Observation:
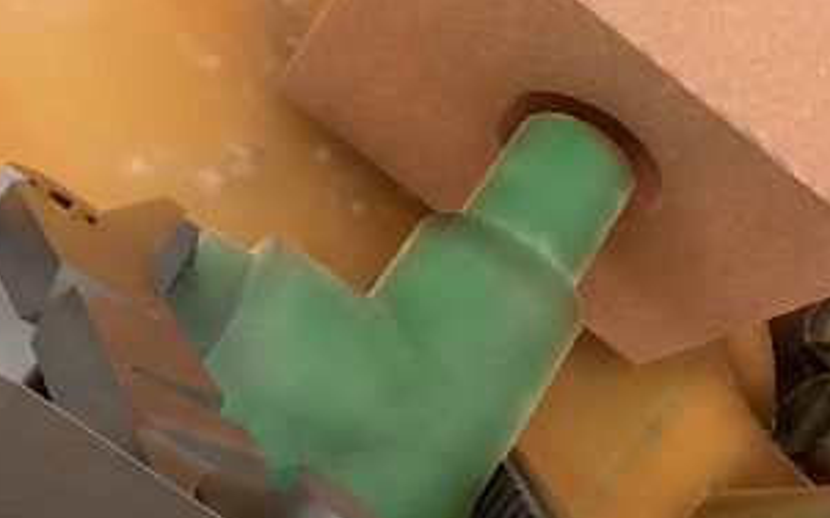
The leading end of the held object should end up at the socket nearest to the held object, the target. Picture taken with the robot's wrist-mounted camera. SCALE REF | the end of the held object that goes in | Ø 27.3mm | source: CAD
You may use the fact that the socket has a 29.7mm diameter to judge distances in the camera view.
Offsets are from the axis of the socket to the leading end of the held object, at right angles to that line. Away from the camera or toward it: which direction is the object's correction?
Away from the camera.
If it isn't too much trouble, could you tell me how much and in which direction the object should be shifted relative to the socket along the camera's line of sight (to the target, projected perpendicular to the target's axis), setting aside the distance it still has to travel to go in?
5.2 mm away from the camera
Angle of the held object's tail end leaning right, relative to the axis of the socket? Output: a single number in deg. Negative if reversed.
-1
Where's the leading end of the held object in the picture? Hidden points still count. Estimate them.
(577, 157)
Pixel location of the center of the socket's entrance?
(577, 158)
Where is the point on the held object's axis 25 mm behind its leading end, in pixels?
(498, 281)
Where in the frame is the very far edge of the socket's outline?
(552, 199)
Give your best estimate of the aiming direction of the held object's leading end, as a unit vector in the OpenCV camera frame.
[0.49, -0.70, 0.51]
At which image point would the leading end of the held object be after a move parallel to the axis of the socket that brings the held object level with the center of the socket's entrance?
(586, 142)
